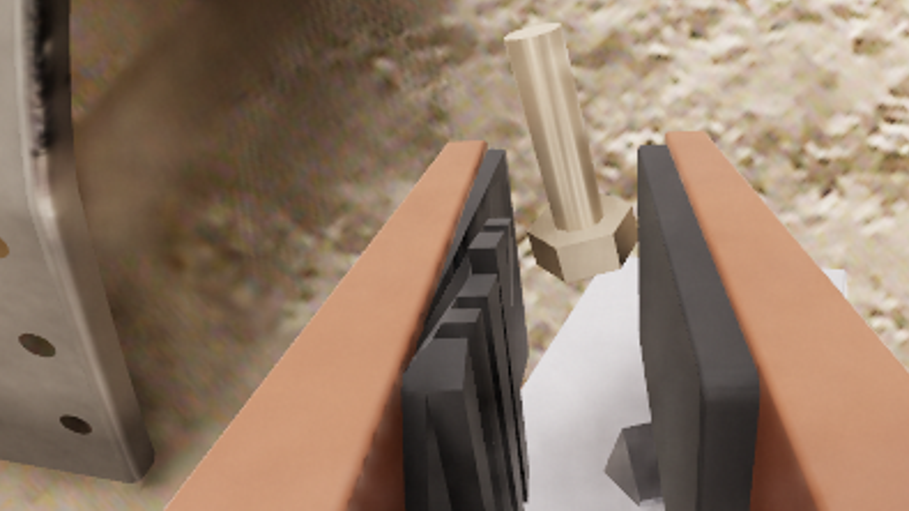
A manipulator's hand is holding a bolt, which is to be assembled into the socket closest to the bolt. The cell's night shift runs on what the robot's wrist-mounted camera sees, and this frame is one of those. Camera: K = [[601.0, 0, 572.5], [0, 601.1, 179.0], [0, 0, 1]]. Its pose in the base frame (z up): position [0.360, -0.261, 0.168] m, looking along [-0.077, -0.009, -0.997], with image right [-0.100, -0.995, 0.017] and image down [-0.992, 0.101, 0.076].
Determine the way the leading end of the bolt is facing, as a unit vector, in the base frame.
[-0.93, -0.13, -0.33]

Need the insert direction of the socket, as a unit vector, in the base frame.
[-0.93, -0.13, -0.33]

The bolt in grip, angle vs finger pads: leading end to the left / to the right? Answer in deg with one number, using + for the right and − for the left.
10

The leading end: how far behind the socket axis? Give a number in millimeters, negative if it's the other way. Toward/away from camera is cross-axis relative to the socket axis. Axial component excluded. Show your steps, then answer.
Leading end at (587, 251), socket at (657, 459)
Gap along the axis ≈ 31.7 mm
Pushed straight in, it lands at (634, 444)
Its miss has a component of 19.1 px away from the viewer
Scale that way ≈ 6.15 px/mm
Offset = 19.1 / 6.15 = 3.1 mm
Answer: 3.1

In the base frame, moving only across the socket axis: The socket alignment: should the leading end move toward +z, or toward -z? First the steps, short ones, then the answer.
Move to the right ≈ 2.6 mm, along [0.13, -0.99, 0.01]
Move away from the viewer ≈ -3.1 mm, along [0.33, 0.03, -0.94]
z: 2.6 × 0.01 + -3.1 × -0.94 = 2.9 mm
Answer: +z

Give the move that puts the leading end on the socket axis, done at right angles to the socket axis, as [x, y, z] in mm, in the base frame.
[-0.7, -2.7, 3.0]
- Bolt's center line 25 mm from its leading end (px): (534, 41)
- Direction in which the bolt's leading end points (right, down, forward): [0.22, 0.89, 0.40]
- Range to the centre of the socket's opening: 8.9 cm
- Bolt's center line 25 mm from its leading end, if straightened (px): (536, 40)
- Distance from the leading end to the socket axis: 4.1 mm
